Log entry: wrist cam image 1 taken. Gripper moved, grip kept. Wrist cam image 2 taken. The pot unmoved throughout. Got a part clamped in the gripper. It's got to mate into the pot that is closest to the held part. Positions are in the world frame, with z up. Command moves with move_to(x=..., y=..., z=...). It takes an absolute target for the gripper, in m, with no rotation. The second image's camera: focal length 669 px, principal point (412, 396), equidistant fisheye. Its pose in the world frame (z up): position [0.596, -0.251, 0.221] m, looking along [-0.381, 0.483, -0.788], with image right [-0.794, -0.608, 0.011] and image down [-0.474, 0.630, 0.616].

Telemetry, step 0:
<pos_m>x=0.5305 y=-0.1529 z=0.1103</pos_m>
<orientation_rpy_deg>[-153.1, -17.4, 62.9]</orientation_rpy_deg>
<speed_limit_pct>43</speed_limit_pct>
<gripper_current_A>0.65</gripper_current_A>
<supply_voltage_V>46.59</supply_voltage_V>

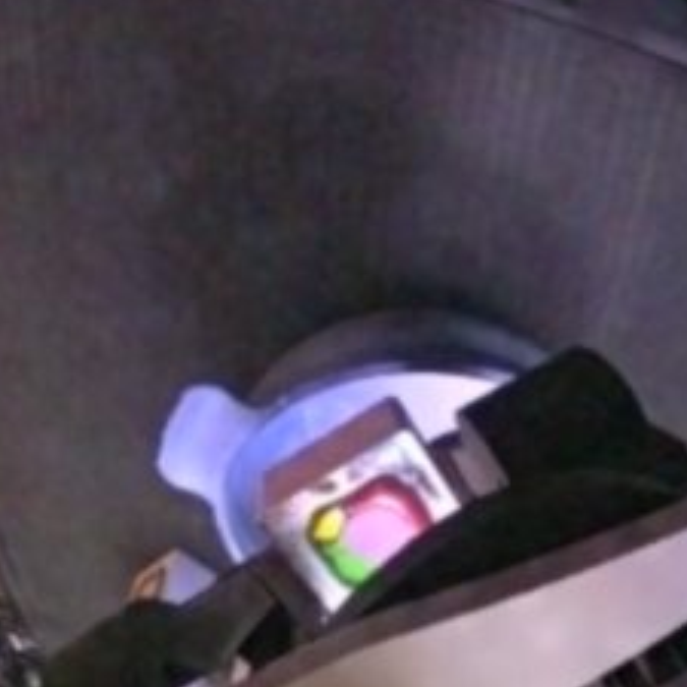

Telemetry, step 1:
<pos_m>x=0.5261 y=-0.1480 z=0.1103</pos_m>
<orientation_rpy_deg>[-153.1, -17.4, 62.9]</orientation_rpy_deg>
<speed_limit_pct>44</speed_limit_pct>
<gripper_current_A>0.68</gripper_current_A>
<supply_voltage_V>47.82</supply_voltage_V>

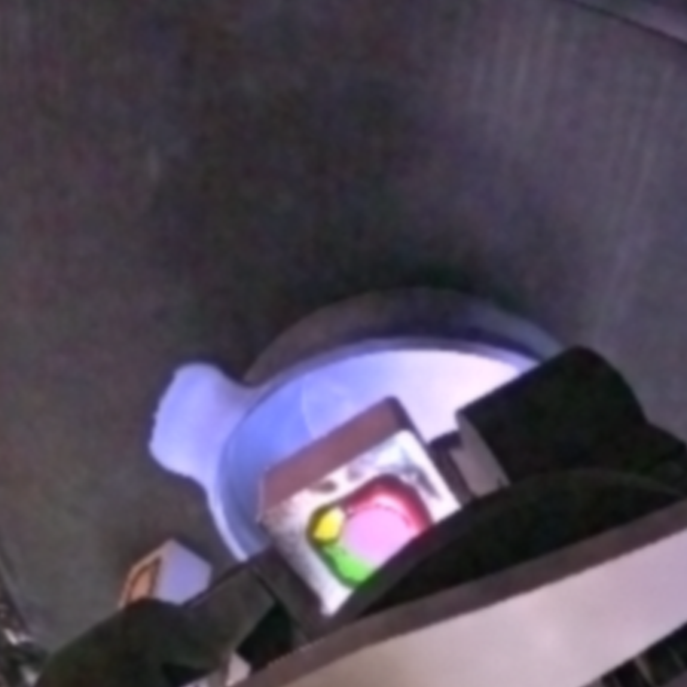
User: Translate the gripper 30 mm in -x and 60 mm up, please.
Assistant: move_to(x=0.4961, y=-0.1480, z=0.1703)

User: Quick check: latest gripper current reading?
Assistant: 0.68 A
